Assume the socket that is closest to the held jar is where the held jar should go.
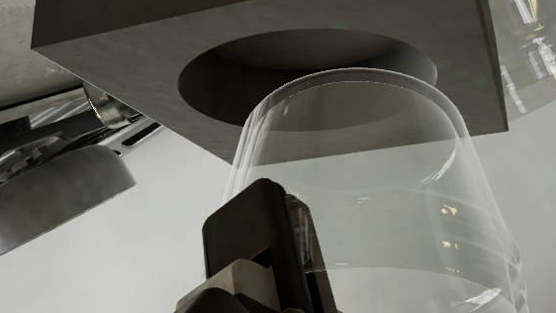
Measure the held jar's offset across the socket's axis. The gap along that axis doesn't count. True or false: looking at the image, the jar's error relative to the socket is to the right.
True
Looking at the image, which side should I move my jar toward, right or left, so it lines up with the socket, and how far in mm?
Left, 12.9 mm
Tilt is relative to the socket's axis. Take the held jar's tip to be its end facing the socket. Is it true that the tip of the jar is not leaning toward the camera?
Yes
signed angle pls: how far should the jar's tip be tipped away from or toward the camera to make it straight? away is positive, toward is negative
-19°
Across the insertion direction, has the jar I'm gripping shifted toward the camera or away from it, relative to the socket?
It has shifted away from the camera.
